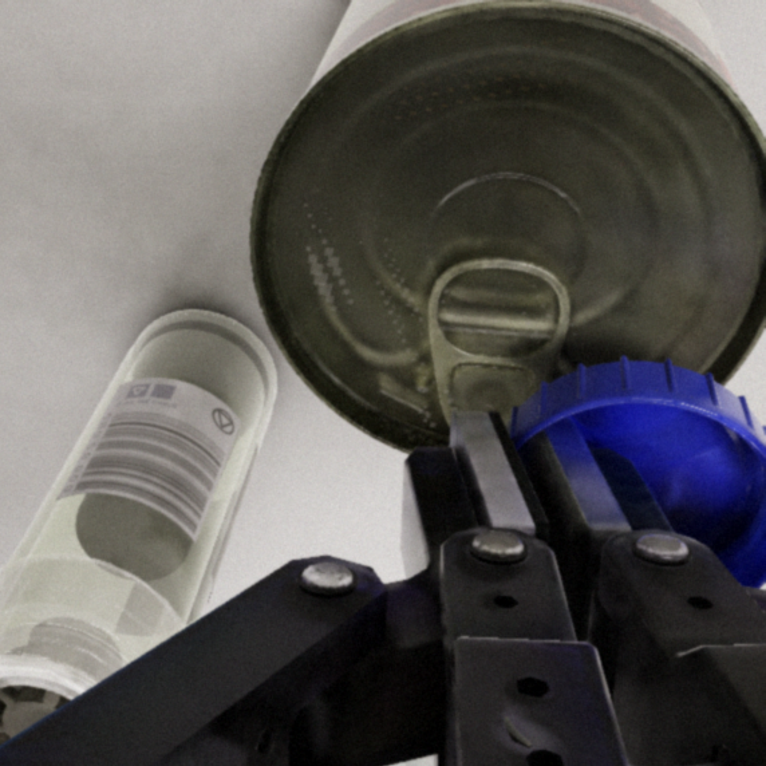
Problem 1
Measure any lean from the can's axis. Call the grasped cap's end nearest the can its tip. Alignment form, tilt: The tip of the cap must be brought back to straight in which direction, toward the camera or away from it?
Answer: The tip must be brought back 2° toward the camera.
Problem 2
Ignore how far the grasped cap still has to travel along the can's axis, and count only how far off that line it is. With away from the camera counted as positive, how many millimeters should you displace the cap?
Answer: -27.9 mm
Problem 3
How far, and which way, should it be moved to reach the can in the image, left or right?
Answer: 16.4 mm left
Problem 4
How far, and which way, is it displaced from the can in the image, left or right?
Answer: 16.4 mm right
